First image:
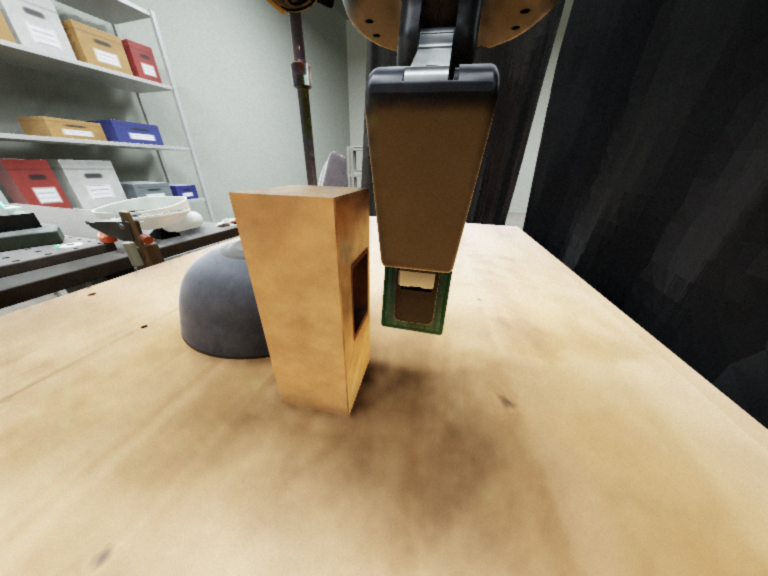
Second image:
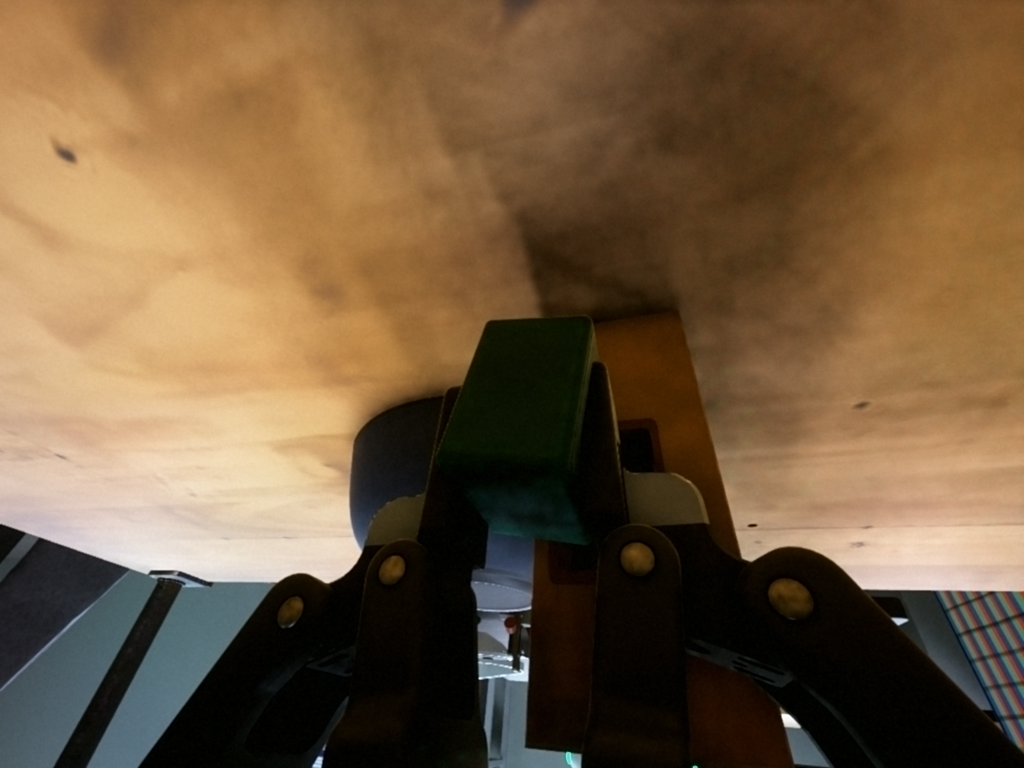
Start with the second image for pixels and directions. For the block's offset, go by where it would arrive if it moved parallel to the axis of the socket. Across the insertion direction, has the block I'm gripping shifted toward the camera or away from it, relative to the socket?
It has shifted away from the camera.
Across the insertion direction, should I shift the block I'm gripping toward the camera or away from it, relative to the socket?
I should shift it toward the camera.
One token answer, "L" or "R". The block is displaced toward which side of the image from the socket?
L
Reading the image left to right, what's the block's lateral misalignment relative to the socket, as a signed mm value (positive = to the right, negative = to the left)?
-11.3 mm
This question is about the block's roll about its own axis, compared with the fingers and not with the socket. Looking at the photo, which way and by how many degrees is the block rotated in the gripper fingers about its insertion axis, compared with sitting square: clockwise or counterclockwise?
clockwise, 11°
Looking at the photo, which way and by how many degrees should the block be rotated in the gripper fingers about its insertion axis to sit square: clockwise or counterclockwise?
counterclockwise, 11°
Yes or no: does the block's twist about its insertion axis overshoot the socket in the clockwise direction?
Yes
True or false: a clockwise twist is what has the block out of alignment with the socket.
True
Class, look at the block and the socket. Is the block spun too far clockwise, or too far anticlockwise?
clockwise
